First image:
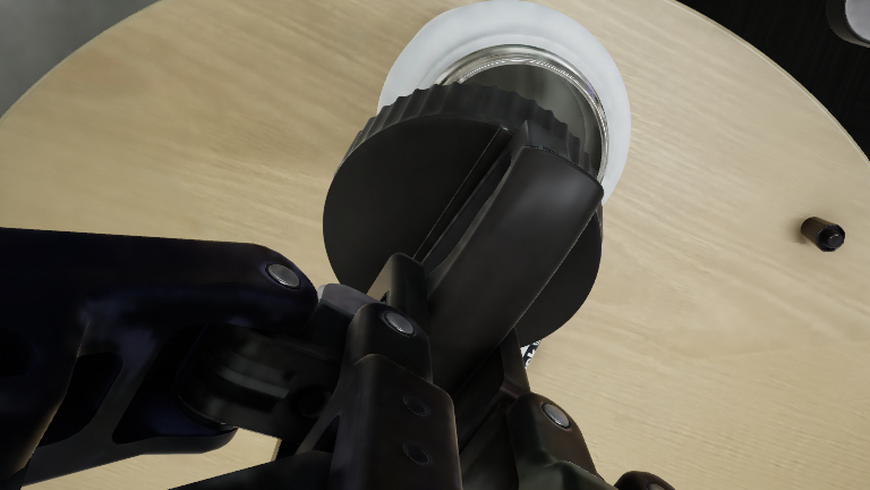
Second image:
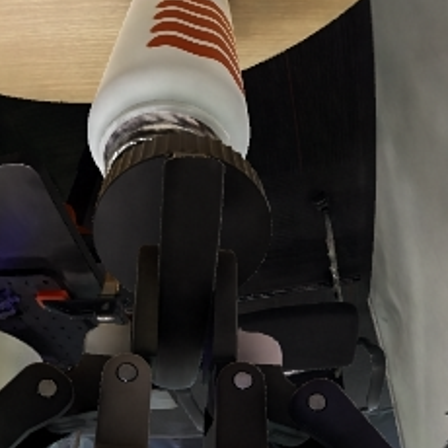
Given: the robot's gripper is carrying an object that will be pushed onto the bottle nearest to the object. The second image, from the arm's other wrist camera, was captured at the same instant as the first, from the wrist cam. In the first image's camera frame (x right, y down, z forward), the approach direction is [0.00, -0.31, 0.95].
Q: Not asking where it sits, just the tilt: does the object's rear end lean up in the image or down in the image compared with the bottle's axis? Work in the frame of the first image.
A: down
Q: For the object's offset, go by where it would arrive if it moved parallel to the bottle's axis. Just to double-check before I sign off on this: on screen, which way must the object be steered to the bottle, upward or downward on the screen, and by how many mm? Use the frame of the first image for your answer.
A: Upward, 7.7 mm
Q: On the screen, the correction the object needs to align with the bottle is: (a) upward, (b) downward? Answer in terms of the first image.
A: (a) upward
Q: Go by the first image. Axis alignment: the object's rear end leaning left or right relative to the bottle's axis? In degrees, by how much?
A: 10° left
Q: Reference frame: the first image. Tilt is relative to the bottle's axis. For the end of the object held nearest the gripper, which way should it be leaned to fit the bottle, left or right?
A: right
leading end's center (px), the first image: (468, 207)
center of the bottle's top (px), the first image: (514, 155)
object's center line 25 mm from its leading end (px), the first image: (454, 258)
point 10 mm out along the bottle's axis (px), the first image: (517, 161)
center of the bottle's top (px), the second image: (163, 183)
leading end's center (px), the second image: (182, 211)
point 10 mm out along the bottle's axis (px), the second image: (162, 197)
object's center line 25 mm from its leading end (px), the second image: (182, 243)
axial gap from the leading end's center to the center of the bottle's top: 32.3 mm
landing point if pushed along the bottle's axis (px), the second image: (184, 162)
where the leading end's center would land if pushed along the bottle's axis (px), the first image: (463, 179)
